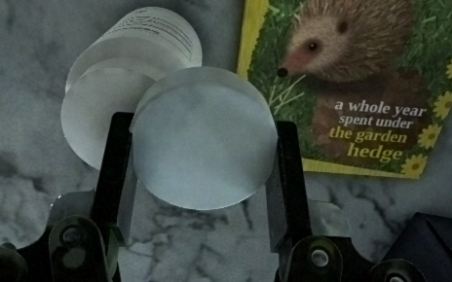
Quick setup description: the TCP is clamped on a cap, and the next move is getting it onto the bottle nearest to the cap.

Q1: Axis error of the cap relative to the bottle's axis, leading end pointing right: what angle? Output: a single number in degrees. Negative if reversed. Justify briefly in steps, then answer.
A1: Leading end at (203, 133)
10 mm back along its center line: (203, 148)
If it were straight, that would be at (203, 147)
The difference has a component of 0.5 px right
At about 3.15 px/mm, that's 0.5 / 3.15 = 0.2 mm
Its back end leans asin(0.2 / 10) = 1° that way, so its leading end points left
So: -1
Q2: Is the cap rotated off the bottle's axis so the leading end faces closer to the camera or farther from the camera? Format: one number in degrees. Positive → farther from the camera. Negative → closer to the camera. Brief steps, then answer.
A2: If it were straight, the cap would be seen about 27° from end-on
It's seen about 30° from end-on
Its back end leans 30 - 27 = 3° farther from the camera, so its leading end points closer to the camera
So: -3
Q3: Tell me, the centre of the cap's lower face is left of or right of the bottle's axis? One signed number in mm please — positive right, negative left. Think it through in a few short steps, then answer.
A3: Leading end at (203, 133), bottle at (122, 126)
Gap along the axis ≈ 1.4 mm
Pushed straight on, it lands at (203, 131)
Its miss has a component of 79.8 px right
Scale that way ≈ 2.96 px/mm
Offset = 79.8 / 2.96 = 27.0 mm
So: 27.0
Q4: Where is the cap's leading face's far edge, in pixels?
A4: (186, 185)
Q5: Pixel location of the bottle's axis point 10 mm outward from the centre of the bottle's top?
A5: (115, 140)
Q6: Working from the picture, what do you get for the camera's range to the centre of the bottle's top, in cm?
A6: 12.8 cm
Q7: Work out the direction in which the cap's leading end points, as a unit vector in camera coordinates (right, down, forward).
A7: [-0.01, -0.52, 0.85]
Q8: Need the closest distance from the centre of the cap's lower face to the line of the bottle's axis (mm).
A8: 27.6
